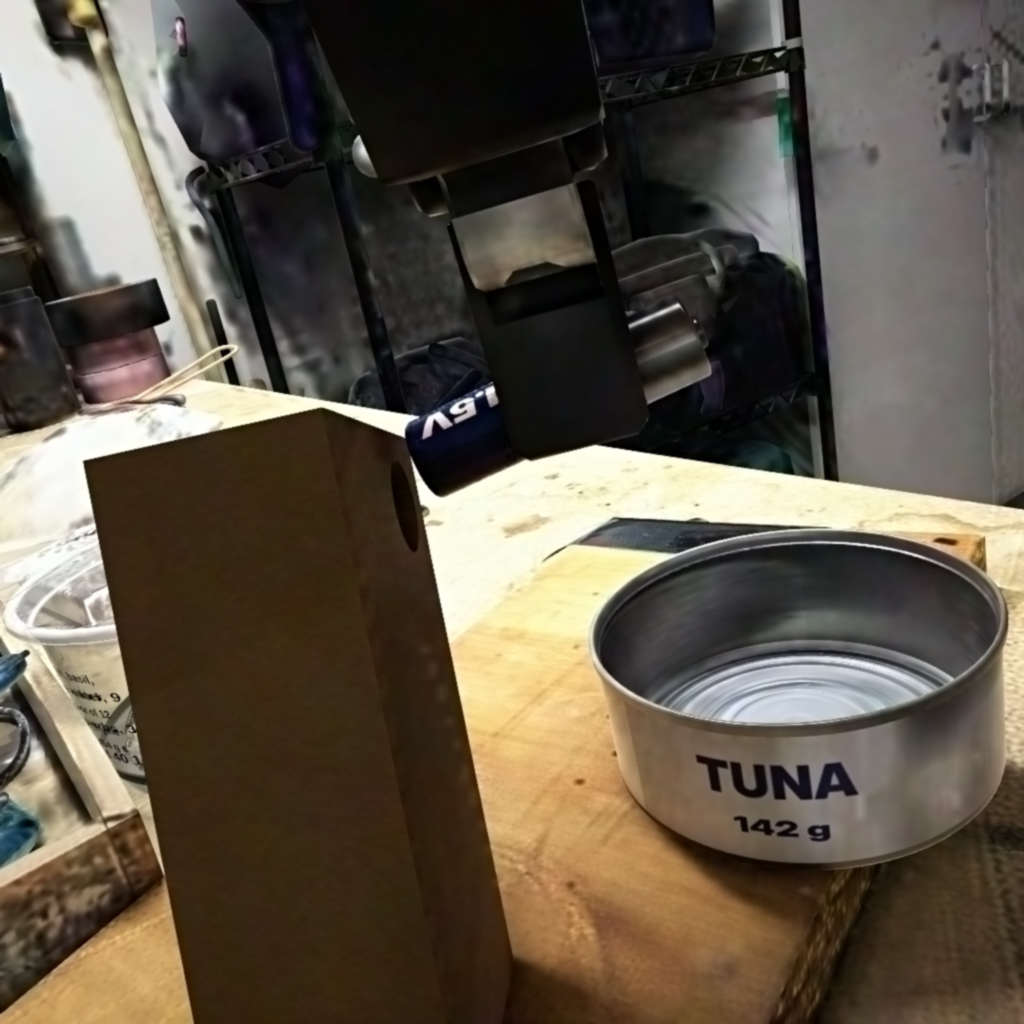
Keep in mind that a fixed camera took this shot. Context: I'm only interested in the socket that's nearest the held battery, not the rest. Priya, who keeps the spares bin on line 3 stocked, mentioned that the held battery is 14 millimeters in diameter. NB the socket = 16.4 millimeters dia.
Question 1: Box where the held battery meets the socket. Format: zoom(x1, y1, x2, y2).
zoom(370, 140, 870, 640)
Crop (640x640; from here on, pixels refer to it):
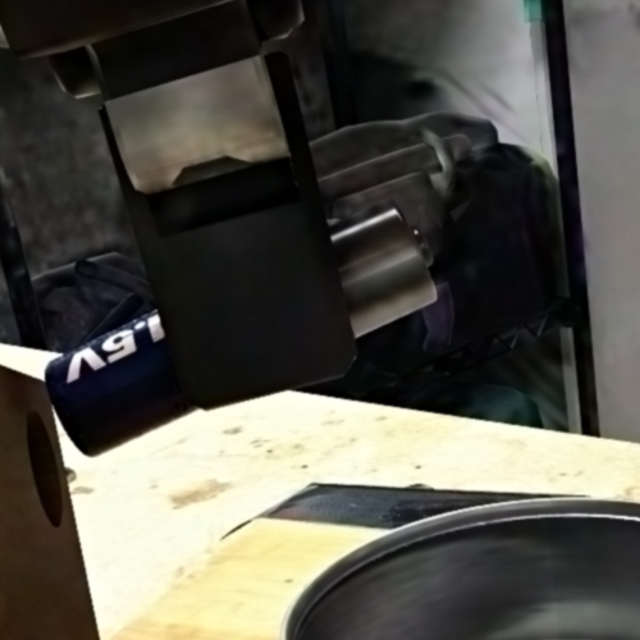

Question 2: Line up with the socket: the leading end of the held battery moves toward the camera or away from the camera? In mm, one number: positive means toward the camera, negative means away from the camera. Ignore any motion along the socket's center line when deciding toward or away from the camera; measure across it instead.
-2.8

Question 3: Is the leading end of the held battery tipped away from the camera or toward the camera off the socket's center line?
Away

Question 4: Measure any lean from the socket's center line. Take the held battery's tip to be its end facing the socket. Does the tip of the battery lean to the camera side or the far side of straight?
It leans to the far side, by 6°.

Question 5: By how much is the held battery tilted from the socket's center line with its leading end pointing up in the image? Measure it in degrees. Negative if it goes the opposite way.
-12

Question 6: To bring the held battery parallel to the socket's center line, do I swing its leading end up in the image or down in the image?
Up

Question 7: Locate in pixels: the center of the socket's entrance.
(45, 468)

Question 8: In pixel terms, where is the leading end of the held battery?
(68, 411)

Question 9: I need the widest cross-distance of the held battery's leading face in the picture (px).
106 px

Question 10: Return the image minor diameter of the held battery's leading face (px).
28 px

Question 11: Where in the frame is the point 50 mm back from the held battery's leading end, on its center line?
(423, 244)

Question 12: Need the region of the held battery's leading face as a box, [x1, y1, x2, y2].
[42, 363, 94, 459]

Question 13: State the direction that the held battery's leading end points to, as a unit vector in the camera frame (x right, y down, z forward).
[-0.89, 0.40, 0.20]

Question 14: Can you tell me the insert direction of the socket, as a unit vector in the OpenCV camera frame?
[-0.97, 0.20, 0.10]

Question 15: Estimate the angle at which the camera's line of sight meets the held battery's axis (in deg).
75°

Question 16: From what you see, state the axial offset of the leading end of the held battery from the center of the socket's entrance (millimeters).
5.3 mm

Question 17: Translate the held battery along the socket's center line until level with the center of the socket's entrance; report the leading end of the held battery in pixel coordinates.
(30, 419)

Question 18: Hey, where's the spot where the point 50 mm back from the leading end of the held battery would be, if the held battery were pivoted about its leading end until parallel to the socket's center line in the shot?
(446, 329)
